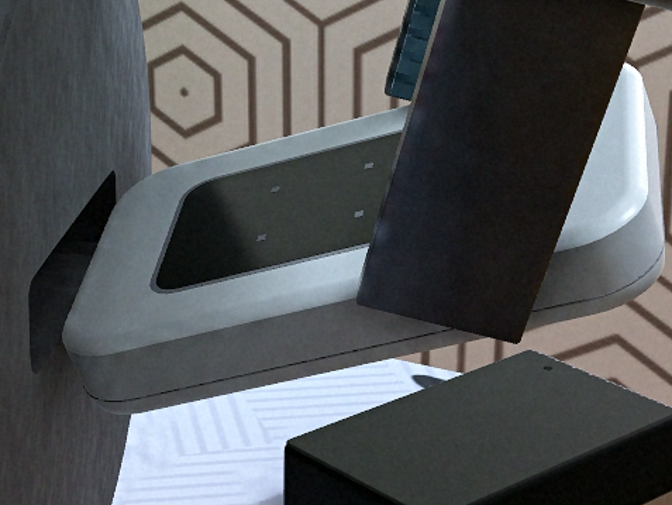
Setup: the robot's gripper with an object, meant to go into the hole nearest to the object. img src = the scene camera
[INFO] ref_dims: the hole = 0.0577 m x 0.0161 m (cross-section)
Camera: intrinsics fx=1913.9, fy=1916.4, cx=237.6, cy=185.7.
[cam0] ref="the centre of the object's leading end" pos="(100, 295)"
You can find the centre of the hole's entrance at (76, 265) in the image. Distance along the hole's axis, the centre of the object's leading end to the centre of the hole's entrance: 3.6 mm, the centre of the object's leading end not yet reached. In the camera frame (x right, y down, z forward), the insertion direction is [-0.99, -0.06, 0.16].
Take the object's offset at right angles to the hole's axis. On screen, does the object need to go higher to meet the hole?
Yes
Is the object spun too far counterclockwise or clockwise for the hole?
Counterclockwise
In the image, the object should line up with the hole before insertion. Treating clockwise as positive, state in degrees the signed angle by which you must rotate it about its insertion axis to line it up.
+11°
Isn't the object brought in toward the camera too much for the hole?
No
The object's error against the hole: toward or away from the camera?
Away
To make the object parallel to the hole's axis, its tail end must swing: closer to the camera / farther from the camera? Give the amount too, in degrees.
Farther, 11°
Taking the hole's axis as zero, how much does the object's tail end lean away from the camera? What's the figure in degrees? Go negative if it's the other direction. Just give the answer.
-11
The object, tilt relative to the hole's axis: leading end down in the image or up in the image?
Down
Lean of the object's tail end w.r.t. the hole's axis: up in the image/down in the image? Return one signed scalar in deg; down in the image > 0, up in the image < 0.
-16
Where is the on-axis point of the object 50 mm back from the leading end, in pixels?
(387, 226)
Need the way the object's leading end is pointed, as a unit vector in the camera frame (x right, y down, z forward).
[-0.92, 0.23, 0.31]
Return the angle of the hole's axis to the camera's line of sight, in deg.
76°
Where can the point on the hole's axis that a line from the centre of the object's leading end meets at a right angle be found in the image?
(97, 267)
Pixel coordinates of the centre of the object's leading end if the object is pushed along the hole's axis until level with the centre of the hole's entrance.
(79, 294)
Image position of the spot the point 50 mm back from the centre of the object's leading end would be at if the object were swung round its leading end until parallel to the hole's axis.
(403, 316)
